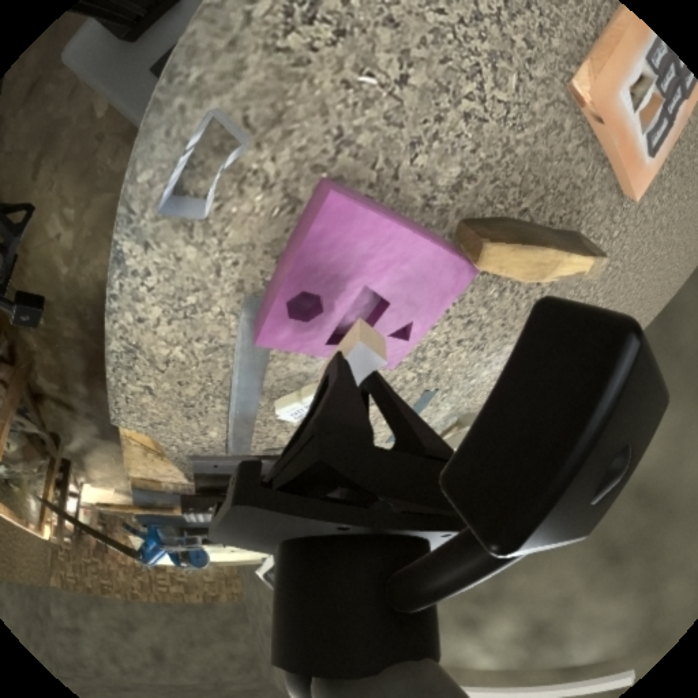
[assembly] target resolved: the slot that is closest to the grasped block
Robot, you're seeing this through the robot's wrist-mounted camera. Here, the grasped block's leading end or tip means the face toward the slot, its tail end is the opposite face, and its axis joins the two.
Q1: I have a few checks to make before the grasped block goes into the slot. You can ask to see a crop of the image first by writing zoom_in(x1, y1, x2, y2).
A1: zoom_in(270, 250, 410, 390)
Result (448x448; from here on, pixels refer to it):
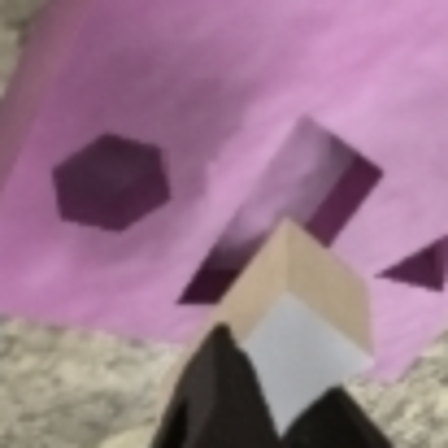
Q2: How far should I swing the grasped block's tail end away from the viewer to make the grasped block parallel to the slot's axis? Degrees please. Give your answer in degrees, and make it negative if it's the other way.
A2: 8
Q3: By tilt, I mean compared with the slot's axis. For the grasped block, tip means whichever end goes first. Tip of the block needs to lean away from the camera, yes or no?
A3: No
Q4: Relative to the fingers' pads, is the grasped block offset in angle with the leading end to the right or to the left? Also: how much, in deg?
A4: 0°
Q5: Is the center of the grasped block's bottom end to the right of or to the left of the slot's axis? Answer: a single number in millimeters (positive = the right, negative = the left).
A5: -9.7
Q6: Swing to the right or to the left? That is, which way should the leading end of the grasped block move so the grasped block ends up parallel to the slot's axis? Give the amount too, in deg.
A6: Left, 14°
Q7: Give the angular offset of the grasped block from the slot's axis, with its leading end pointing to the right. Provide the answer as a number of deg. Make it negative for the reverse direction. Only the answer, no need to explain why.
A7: 14
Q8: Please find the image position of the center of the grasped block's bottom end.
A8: x=266, y=326
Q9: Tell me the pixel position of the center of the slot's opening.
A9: x=285, y=228
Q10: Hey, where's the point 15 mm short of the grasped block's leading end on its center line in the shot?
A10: x=265, y=389
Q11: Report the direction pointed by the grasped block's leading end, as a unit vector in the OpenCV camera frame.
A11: [0.02, -0.71, 0.70]
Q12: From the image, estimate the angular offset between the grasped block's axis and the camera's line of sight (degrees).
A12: 46°
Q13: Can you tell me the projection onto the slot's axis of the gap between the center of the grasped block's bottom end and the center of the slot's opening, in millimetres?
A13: 22.3 mm
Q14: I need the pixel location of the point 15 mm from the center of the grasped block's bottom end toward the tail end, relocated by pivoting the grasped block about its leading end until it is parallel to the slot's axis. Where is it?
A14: x=288, y=391
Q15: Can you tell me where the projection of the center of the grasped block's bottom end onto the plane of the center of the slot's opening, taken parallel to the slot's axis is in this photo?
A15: x=238, y=242
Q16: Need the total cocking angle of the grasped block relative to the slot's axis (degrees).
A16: 16°
